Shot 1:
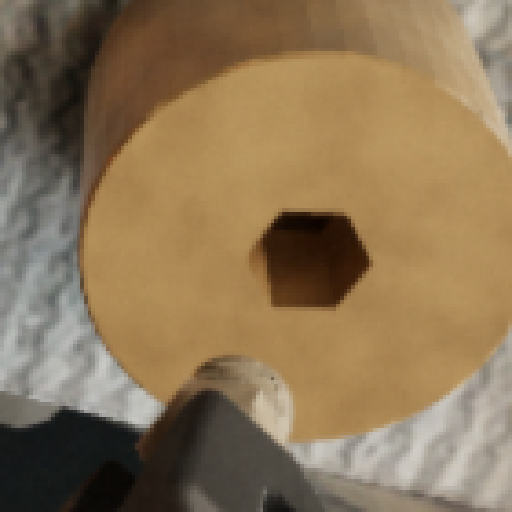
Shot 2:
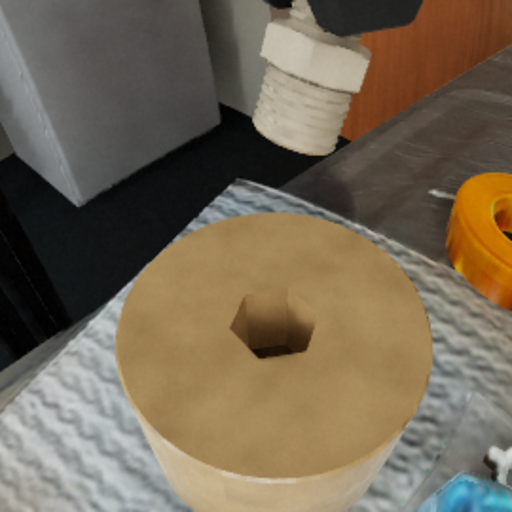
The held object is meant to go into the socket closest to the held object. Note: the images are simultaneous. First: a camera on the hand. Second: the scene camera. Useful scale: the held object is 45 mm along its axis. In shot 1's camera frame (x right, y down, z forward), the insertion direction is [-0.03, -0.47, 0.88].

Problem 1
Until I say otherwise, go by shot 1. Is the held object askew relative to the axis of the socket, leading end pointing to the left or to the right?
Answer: Right
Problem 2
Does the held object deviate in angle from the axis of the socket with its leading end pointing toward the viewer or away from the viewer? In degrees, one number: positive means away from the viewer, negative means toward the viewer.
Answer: 18
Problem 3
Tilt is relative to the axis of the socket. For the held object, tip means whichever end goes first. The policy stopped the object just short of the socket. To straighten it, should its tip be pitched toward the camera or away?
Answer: Its tip should be pitched toward the camera.
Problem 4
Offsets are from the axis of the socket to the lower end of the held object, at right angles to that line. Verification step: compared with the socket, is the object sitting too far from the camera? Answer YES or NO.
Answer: NO
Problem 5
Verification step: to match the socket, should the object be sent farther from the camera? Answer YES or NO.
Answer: YES
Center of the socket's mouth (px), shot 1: (308, 261)
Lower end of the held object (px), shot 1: (238, 407)
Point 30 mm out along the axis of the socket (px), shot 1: (330, 394)
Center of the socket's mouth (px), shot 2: (274, 321)
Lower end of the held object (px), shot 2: (293, 135)
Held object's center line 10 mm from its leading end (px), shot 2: (311, 77)
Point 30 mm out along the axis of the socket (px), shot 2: (272, 198)
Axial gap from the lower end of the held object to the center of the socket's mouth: 34 mm
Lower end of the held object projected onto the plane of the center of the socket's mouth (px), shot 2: (293, 279)
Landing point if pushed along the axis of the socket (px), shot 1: (226, 254)
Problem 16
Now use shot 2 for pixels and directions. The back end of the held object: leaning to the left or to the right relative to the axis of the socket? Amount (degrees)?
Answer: Right, 19°
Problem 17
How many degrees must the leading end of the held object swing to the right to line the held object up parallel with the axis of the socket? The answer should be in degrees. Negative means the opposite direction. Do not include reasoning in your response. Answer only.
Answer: 19
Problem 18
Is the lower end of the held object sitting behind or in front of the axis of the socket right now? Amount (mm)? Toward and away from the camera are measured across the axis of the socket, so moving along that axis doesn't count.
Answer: Behind, 11 mm
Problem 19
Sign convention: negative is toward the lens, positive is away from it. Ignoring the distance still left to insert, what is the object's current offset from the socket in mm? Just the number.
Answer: 11
